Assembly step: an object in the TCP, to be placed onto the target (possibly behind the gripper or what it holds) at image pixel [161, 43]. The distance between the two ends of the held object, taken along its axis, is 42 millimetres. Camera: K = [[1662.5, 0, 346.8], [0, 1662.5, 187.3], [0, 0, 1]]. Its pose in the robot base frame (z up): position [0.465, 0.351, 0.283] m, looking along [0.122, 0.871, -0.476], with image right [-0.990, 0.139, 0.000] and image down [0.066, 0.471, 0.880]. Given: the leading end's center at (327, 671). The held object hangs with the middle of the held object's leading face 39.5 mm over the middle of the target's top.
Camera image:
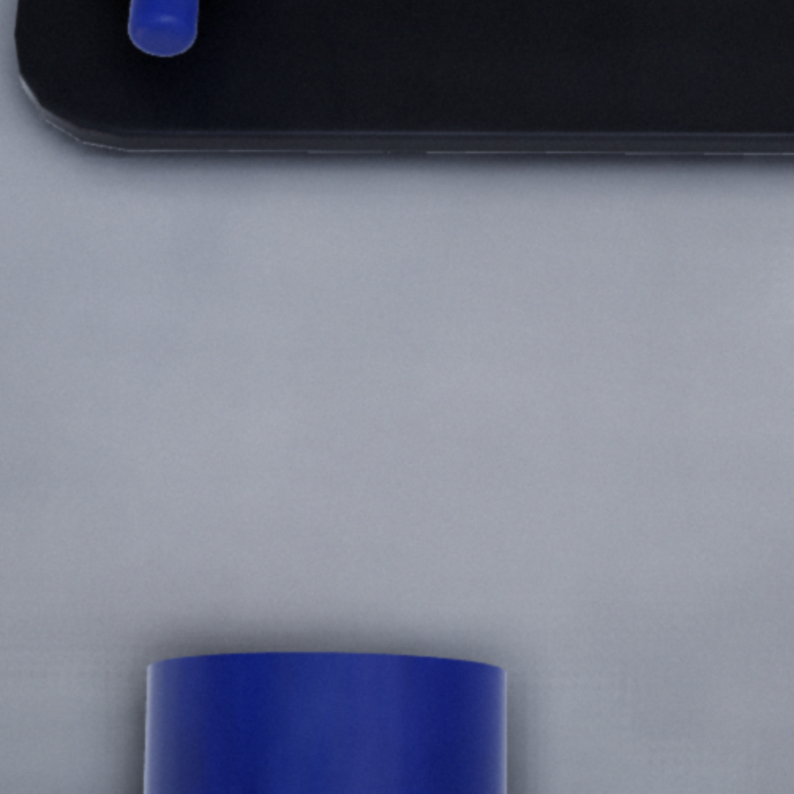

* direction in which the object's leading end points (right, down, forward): [0.01, -0.93, 0.37]
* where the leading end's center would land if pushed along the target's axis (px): (331, 46)
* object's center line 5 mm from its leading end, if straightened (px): (326, 769)

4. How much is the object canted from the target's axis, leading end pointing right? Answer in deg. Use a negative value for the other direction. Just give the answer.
0.2

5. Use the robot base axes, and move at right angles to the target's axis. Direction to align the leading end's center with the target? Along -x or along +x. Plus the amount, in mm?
+x, 10.7 mm

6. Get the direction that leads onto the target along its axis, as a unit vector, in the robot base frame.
[0.00, 0.00, -1.00]

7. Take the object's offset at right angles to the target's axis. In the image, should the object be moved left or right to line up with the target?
Left

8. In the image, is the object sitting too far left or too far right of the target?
Right

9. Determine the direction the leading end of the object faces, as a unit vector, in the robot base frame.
[-0.03, -0.12, -0.99]

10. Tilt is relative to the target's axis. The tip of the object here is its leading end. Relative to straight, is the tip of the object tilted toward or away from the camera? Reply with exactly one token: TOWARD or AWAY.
TOWARD
